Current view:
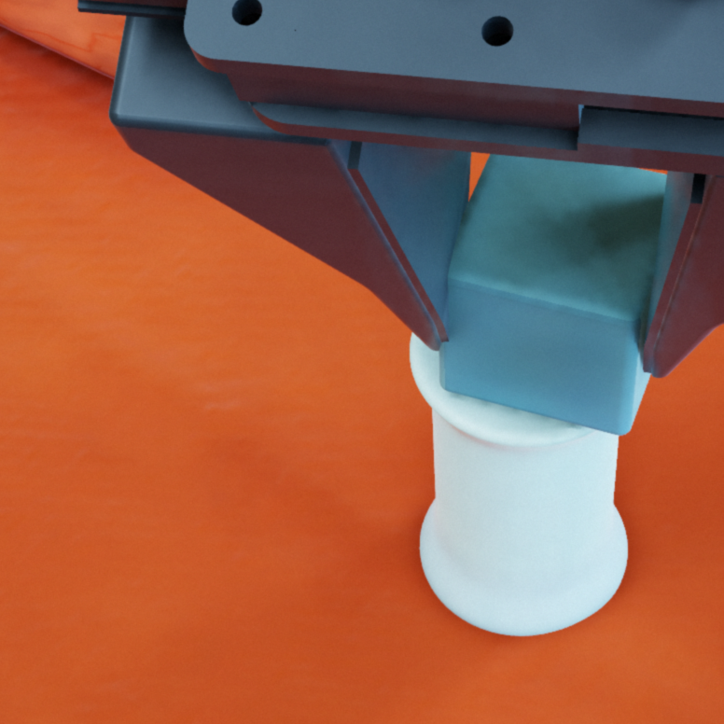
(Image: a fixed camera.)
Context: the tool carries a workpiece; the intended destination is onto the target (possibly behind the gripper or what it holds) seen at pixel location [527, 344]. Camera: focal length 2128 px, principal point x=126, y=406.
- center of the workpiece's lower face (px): x=558, y=346
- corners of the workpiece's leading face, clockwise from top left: x=494, y=256, x=679, y=300, x=627, y=442, x=436, y=392
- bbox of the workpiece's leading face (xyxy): [436, 256, 679, 442]
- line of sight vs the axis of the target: 37°
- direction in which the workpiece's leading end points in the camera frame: [0.13, 0.60, 0.79]
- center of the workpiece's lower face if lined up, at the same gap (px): x=527, y=341
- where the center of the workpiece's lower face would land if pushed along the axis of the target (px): x=558, y=348
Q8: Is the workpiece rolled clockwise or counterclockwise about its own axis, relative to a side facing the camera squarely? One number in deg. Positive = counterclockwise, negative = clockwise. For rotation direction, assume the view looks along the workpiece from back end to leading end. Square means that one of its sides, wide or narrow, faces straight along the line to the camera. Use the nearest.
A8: -15
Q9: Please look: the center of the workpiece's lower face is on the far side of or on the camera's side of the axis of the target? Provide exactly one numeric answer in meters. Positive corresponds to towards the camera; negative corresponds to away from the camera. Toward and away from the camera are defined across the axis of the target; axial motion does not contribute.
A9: 0.001
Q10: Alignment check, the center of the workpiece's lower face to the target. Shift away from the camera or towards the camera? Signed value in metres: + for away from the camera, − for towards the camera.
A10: 0.001
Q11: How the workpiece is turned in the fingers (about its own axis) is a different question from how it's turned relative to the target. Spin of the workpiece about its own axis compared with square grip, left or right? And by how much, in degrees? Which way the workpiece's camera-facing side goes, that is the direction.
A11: 9° left
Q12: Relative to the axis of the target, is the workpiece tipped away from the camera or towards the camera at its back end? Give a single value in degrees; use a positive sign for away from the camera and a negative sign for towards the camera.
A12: 1
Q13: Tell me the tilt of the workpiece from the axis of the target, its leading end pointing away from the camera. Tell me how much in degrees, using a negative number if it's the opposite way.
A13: -1
